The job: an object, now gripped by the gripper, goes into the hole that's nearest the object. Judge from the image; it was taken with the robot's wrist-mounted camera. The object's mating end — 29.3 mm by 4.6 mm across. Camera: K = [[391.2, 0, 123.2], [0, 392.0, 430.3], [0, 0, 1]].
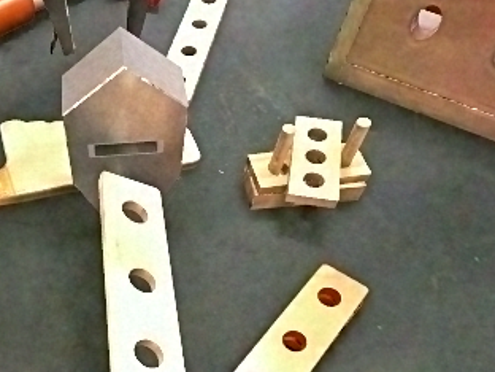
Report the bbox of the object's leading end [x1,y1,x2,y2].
[98, 169, 159, 196]
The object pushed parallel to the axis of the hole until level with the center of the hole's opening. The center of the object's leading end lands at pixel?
(127, 155)
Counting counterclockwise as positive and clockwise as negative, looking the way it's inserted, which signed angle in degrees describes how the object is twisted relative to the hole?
-23°
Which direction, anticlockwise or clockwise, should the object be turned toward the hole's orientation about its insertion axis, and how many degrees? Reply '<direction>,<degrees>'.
anticlockwise,23
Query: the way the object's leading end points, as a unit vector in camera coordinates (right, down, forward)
[-0.07, -0.93, 0.35]
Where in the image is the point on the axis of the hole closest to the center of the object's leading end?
(128, 177)
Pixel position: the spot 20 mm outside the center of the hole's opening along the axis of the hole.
(128, 179)
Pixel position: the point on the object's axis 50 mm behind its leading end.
(138, 269)
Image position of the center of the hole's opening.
(126, 148)
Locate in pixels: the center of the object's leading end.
(129, 183)
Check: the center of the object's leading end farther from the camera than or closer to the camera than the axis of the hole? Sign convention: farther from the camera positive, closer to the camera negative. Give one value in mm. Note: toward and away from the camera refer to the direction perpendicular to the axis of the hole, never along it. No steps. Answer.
3
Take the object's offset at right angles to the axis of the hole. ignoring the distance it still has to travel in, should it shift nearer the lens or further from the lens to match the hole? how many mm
nearer the lens, 3 mm
